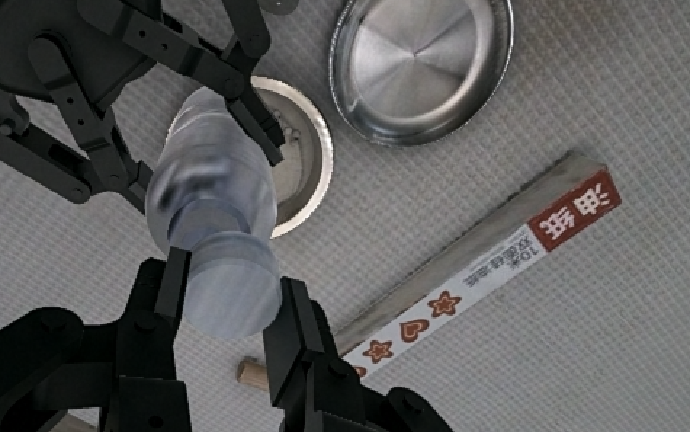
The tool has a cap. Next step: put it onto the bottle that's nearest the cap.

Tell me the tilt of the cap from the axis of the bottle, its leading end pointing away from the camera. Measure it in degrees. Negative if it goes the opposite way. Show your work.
Leading end at [231, 271]
10 mm back along its center line: [230, 290]
If it were straight, that would be at [231, 288]
The difference has a component of 2.0 px farther from the camera
At about 2.66 px/mm, that's 2.0 / 2.66 = 0.8 mm
Its rear end leans asin(0.8 / 10) = 5° that way, so its leading end points closer to the camera
Answer: -5
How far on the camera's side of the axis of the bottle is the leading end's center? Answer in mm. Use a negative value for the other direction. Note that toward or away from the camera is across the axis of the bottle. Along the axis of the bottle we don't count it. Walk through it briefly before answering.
Leading end at [231, 271], bottle at [207, 255]
Gap along the axis ≈ 11.2 mm
Pushed straight on, it lands at [231, 255]
Its miss has a component of 1.7 px closer to the camera
Scale that way ≈ 2.48 px/mm
Offset = 1.7 / 2.48 = 0.7 mm
Answer: +0.7
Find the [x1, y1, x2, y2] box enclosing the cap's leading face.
[183, 230, 278, 308]
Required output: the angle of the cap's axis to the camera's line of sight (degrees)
36 degrees
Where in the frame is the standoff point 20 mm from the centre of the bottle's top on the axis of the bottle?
[204, 287]
